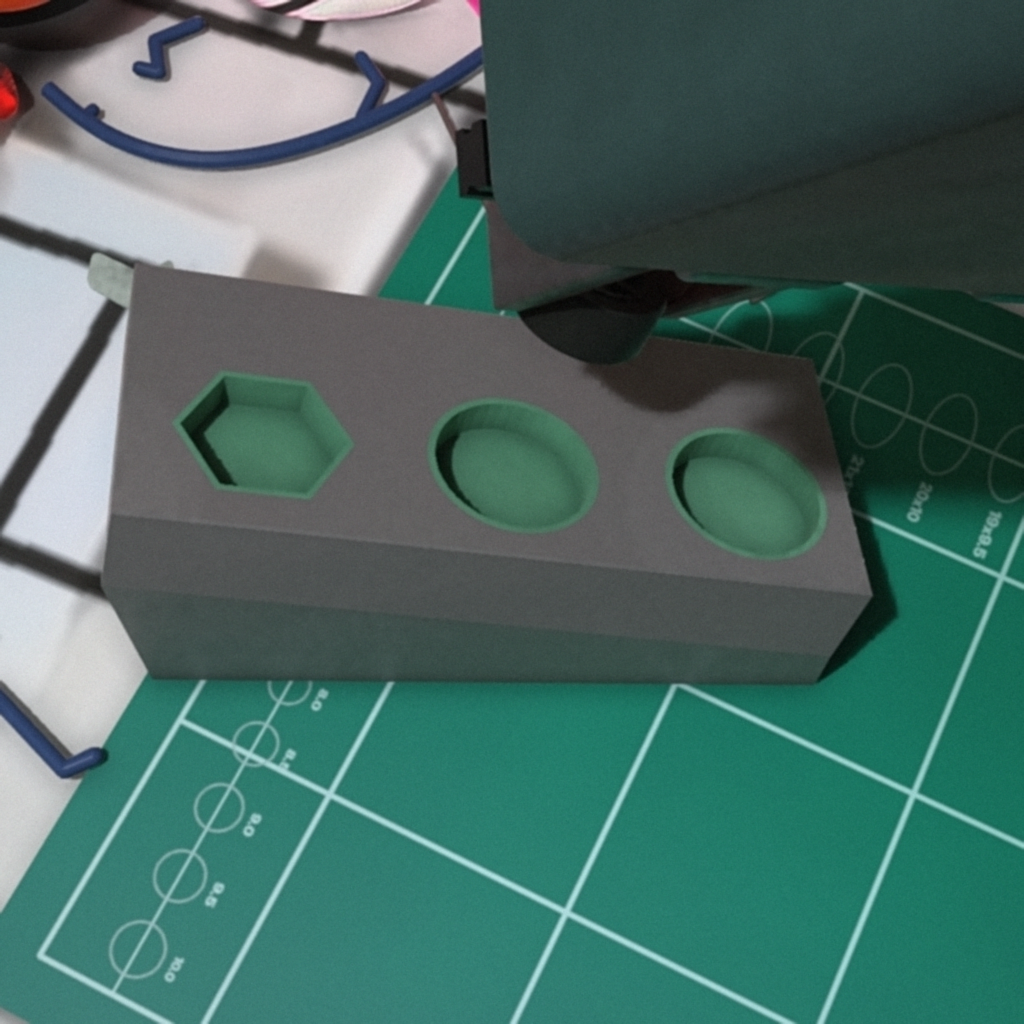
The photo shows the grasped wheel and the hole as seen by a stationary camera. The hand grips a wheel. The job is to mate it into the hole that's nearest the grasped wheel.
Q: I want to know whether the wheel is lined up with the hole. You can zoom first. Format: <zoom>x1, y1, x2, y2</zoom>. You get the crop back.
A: <zoom>310, 150, 710, 550</zoom>
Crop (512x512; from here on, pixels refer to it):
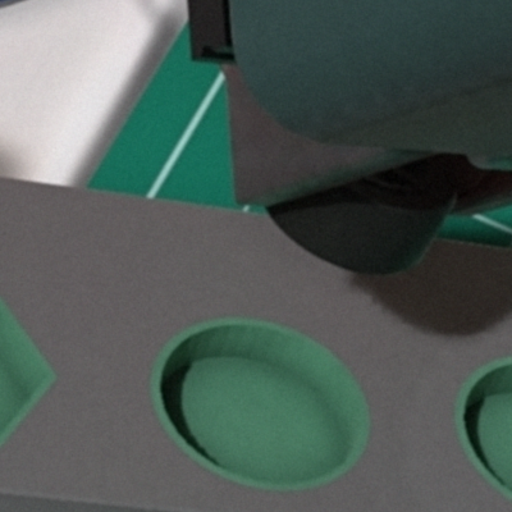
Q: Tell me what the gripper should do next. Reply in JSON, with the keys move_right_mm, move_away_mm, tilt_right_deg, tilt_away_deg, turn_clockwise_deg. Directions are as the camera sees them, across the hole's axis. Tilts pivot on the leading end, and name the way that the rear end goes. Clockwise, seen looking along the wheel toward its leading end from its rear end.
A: {"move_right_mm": -0.5, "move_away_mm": -6.6, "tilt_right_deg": -6, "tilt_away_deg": -10, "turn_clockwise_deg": 0}
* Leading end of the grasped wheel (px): [339, 216]
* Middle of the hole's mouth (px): [261, 401]
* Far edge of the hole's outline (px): [288, 334]
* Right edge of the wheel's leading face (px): [422, 258]
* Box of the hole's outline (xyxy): [160, 324, 360, 482]
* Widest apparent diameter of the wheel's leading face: 186 px
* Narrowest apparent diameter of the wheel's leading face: 95 px
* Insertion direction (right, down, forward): [-0.26, 0.63, 0.73]
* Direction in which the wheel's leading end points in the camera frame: [-0.40, 0.69, 0.60]
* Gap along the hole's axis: 30.8 mm
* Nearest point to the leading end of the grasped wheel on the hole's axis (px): [323, 246]
